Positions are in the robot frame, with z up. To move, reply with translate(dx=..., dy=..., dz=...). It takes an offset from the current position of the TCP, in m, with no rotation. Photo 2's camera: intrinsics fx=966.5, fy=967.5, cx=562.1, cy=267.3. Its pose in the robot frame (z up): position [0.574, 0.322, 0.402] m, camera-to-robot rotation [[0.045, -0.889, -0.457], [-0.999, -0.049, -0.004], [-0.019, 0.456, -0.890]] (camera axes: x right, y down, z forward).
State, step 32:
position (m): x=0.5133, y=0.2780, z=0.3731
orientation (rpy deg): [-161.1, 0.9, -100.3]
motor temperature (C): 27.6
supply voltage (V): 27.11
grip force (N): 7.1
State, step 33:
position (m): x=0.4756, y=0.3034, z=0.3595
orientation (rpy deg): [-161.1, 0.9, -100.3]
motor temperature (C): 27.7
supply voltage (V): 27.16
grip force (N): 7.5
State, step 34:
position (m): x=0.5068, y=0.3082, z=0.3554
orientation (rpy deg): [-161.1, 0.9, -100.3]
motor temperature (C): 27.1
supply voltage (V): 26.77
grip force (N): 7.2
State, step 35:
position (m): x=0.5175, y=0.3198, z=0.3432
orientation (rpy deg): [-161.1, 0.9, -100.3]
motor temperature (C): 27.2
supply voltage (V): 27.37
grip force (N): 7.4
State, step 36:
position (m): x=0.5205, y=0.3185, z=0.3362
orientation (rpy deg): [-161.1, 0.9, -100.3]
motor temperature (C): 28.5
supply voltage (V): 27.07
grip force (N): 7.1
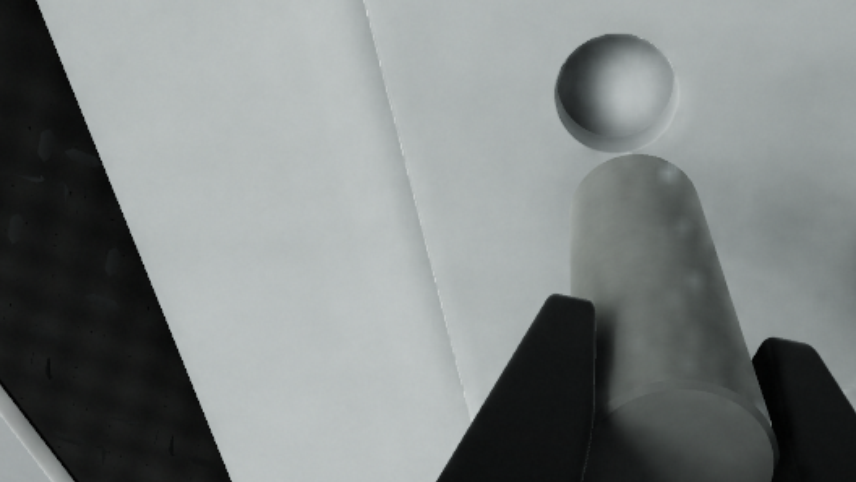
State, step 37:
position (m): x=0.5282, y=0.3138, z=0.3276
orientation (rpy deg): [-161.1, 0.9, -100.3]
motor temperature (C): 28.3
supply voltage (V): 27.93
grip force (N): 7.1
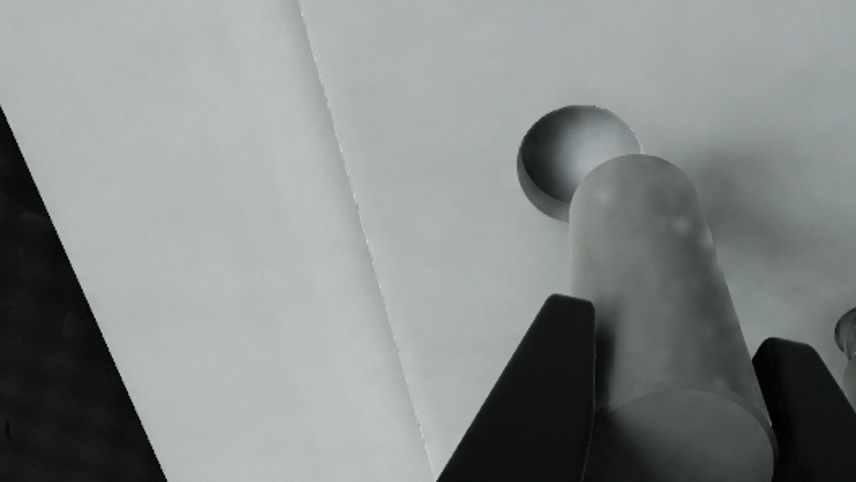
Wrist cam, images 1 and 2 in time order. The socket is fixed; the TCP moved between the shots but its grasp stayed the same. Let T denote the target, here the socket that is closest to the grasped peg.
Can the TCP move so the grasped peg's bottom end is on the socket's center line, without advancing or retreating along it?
translate(dx=0.0001, dy=0.0067, dz=0.0000)
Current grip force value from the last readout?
7.1 N
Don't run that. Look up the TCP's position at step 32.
x=0.5133, y=0.2780, z=0.3731
